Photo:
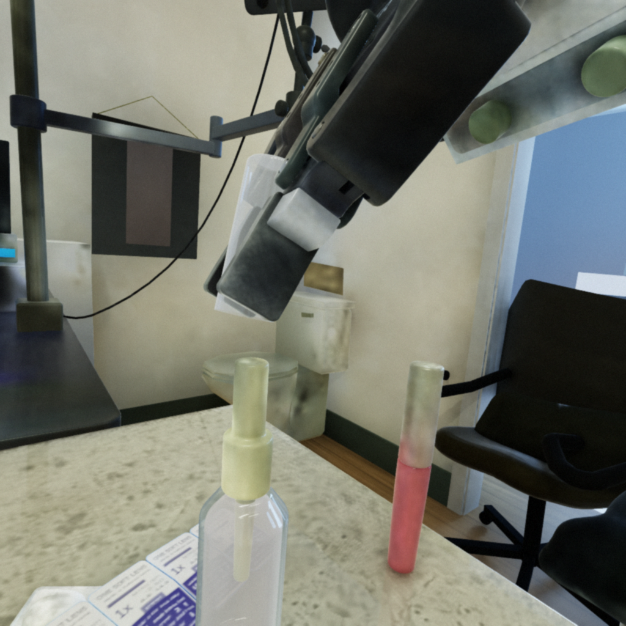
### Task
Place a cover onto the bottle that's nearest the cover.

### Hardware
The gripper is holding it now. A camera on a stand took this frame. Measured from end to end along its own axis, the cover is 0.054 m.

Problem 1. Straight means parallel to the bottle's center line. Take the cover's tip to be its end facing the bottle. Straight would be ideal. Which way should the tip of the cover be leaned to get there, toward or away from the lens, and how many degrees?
Away from the lens, 7.0°
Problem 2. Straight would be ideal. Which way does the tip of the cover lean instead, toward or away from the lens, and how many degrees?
Toward the lens, 7.0°
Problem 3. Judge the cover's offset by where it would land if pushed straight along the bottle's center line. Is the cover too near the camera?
No
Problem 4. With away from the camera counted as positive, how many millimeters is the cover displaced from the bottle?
2.9 mm
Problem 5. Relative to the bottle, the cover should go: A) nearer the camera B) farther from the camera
A
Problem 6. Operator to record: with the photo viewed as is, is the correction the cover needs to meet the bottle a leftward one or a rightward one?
Rightward
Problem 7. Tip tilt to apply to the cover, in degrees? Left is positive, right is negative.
-9.2°
